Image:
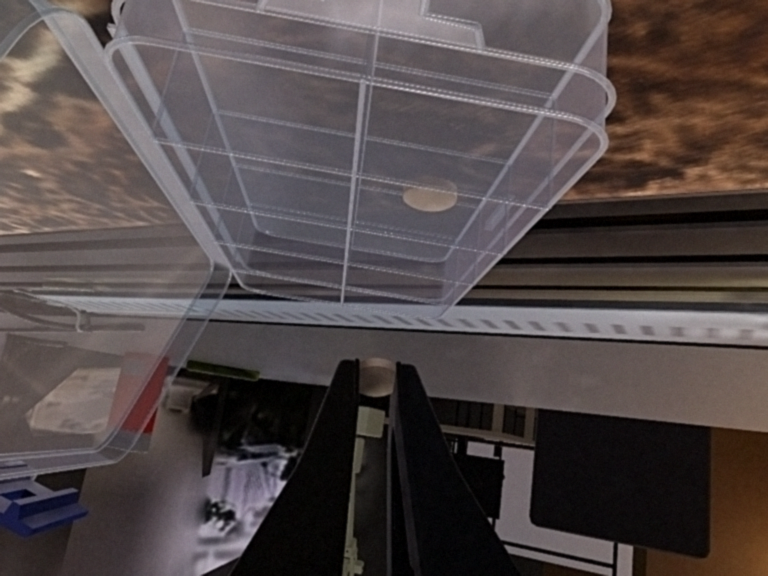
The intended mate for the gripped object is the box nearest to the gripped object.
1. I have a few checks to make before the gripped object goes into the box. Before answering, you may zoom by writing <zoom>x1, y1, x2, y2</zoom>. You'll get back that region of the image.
<zoom>240, 200, 520, 480</zoom>
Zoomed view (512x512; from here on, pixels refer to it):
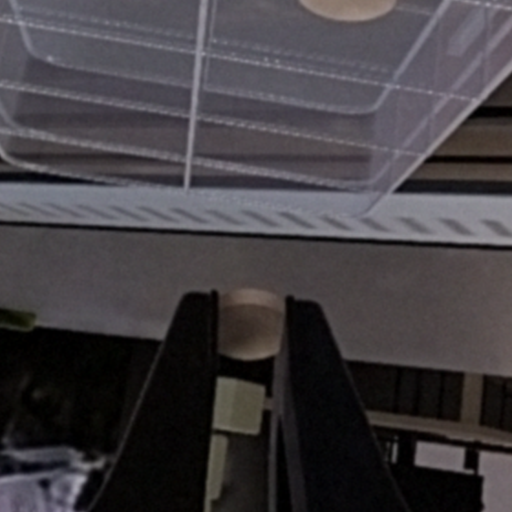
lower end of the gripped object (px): (248, 310)
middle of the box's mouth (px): (299, 157)
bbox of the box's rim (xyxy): [191, 117, 424, 191]
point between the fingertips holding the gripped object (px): (248, 318)
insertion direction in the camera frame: [0.14, -0.96, 0.24]
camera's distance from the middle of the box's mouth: 15.2 cm
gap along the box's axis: 22.1 mm
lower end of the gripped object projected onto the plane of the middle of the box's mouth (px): (271, 153)

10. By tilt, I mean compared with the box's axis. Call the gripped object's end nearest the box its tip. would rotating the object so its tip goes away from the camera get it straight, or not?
no

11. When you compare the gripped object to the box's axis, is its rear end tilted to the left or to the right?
right

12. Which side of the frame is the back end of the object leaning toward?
Right
